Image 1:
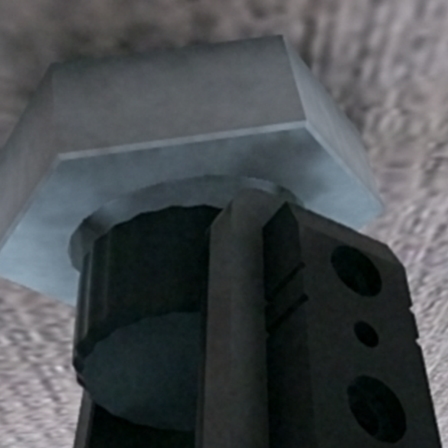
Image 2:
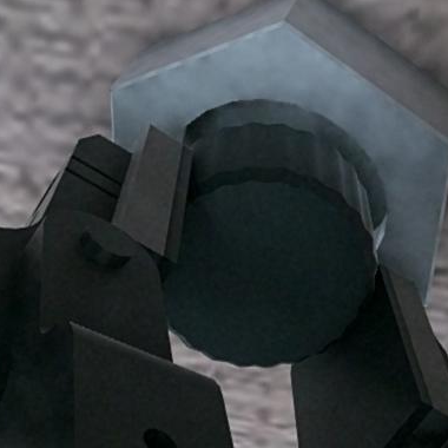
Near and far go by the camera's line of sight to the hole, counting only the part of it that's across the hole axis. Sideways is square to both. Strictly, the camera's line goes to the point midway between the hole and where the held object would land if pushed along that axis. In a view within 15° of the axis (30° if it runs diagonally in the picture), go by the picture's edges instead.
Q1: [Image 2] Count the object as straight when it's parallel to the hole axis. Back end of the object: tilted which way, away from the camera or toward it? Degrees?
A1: Toward the camera, 11°
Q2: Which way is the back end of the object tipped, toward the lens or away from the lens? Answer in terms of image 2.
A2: Toward the lens
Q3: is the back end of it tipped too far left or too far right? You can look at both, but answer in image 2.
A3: right
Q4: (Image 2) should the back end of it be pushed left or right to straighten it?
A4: left
